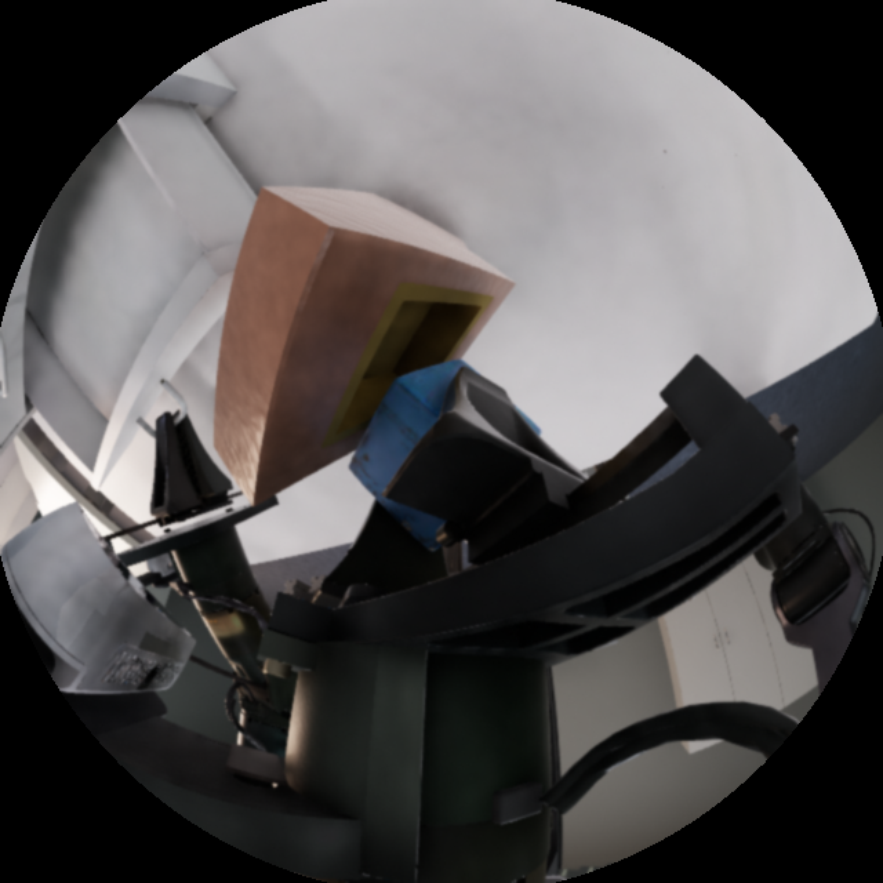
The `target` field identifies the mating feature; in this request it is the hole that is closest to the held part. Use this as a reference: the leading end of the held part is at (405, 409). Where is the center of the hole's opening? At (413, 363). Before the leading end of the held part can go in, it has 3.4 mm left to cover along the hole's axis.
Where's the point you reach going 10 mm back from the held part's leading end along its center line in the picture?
(421, 425)
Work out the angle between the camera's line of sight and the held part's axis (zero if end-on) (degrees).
73.1
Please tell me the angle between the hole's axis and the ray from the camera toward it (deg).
68.9
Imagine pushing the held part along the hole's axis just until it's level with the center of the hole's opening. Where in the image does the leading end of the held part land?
(399, 404)
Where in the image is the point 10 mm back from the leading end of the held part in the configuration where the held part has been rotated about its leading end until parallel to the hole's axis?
(421, 425)
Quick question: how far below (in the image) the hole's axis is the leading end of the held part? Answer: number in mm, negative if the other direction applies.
15.5
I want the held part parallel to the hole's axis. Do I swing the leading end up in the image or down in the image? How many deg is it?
1.3° up
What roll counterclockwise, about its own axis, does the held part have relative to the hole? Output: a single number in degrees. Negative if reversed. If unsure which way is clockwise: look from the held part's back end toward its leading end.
-0.3
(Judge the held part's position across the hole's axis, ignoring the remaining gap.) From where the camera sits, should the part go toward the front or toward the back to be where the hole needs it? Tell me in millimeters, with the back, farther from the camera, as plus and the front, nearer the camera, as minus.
-21.8 mm
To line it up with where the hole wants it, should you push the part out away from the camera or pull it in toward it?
Pull in
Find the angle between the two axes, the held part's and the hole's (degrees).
1.3
